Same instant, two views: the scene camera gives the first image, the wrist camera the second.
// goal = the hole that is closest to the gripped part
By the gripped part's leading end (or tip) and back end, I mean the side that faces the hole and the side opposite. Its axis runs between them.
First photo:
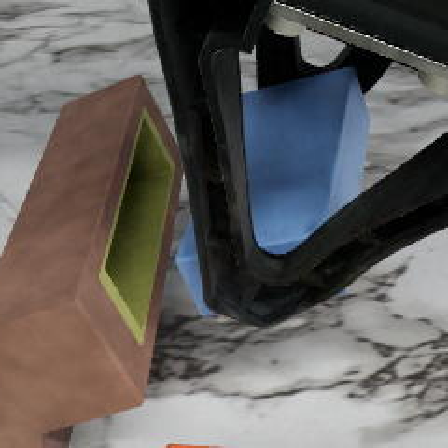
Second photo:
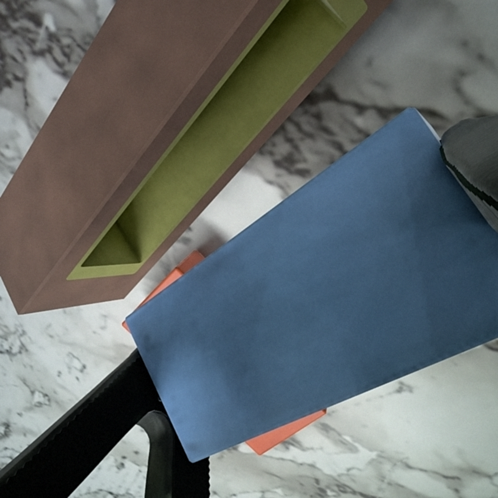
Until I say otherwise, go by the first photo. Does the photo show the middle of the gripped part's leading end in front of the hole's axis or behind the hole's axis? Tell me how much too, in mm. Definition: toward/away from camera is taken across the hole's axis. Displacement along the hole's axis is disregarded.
Behind, 0.3 mm
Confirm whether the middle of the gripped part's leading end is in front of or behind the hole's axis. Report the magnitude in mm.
Behind, 0.3 mm
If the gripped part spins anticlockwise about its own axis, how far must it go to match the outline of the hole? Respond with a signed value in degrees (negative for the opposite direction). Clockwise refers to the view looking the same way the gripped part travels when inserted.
-1
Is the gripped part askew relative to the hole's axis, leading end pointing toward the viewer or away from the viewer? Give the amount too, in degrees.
Away, 6 deg
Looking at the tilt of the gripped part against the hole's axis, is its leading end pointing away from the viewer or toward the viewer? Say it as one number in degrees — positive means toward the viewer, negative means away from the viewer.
-6
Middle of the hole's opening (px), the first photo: (143, 213)
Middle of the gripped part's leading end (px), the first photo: (218, 196)
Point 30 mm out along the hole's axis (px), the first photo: (273, 167)
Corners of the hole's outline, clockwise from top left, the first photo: (143, 116), (172, 170), (141, 330), (104, 268)
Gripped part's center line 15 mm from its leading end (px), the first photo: (286, 182)
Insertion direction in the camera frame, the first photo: [-0.90, 0.29, 0.32]
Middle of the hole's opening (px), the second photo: (202, 157)
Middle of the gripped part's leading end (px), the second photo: (258, 232)
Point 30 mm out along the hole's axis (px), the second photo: (302, 295)
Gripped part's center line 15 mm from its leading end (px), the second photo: (302, 312)
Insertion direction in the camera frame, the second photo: [-0.55, -0.77, 0.32]
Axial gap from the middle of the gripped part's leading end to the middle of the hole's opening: 16.8 mm
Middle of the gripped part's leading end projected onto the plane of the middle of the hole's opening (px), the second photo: (206, 161)
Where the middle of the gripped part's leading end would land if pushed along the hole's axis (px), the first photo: (146, 221)
